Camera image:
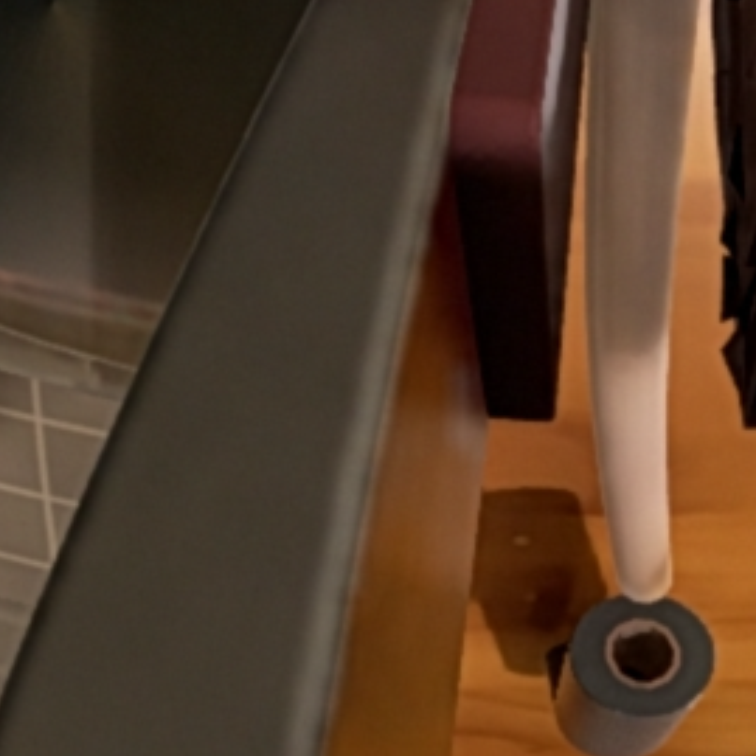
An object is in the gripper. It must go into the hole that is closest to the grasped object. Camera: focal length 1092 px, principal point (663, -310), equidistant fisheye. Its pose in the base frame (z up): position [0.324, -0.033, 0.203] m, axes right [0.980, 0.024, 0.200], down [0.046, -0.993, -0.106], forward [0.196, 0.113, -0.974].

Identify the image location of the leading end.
(644, 578)
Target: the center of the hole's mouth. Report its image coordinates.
(642, 653)
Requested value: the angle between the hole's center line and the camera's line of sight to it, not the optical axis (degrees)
16.5
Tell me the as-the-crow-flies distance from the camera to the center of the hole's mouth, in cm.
22.0 cm
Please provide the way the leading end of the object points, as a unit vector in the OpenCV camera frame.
[0.01, 0.90, 0.43]
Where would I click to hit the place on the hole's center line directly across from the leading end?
(664, 606)
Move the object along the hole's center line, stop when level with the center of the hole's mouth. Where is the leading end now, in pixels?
(624, 628)
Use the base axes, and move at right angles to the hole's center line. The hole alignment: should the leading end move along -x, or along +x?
+x
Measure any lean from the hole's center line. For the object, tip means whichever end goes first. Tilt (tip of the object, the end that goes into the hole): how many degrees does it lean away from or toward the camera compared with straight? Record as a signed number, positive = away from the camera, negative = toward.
3.9°
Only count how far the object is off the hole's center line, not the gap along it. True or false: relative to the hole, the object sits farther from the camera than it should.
True
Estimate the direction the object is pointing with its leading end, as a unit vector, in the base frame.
[0.14, -0.85, -0.51]
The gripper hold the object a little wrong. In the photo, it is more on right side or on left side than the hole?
Left side
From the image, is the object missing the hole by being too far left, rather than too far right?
Yes
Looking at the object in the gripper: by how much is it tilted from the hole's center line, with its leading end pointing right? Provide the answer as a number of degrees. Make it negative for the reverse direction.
7.0
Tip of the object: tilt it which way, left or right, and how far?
7.0° to the left
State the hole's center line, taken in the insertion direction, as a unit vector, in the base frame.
[0.00, -0.86, -0.52]
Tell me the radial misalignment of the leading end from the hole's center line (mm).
6
